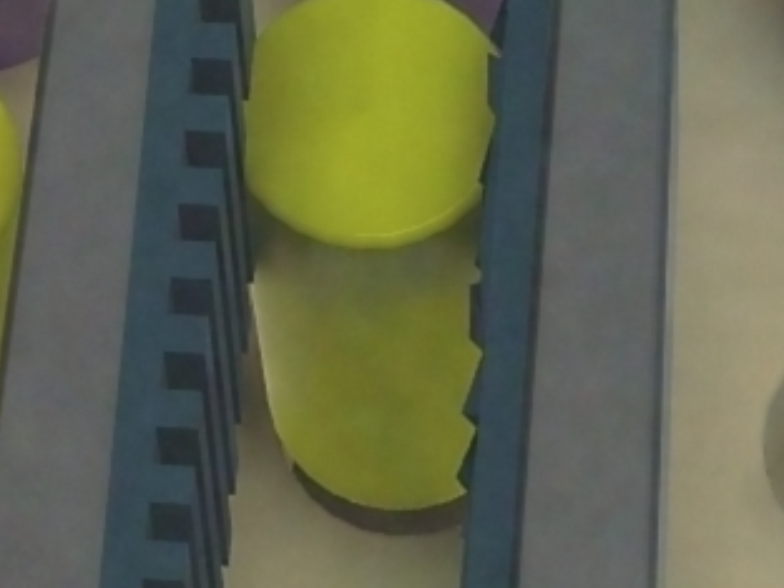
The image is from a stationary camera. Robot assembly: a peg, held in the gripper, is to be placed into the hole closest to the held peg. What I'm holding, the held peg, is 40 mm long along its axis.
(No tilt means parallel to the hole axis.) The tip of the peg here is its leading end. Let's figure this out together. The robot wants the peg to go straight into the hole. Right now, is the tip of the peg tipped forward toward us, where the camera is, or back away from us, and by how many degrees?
Back away from us, 3.1 degrees.
